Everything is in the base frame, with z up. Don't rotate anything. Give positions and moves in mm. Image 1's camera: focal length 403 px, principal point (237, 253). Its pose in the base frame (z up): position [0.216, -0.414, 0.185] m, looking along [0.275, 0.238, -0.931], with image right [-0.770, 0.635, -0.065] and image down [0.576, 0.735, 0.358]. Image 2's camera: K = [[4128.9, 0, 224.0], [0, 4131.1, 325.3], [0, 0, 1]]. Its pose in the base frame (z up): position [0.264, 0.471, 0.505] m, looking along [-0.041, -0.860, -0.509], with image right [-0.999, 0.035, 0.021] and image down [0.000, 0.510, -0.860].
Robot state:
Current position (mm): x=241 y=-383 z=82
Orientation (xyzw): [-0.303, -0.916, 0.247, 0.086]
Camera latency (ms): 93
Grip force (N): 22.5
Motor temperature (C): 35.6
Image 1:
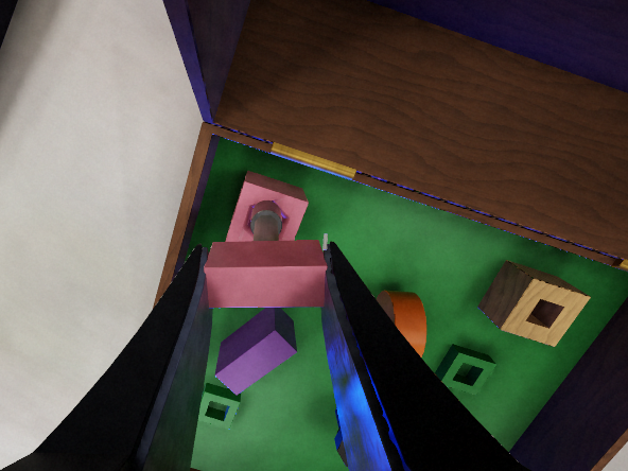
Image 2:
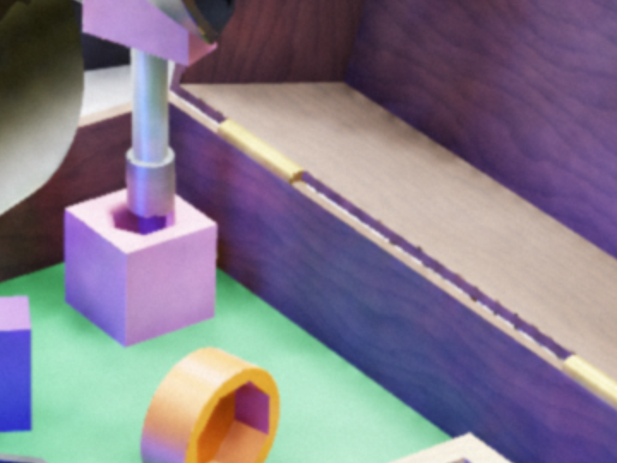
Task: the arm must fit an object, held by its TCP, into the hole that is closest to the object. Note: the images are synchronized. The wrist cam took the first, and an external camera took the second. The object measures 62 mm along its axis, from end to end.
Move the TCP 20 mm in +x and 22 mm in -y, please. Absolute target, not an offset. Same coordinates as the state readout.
x=261 y=-405 z=82
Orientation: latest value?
[-0.303, -0.916, 0.247, 0.086]
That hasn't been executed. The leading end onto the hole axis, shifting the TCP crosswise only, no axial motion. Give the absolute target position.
x=244 y=-380 z=82
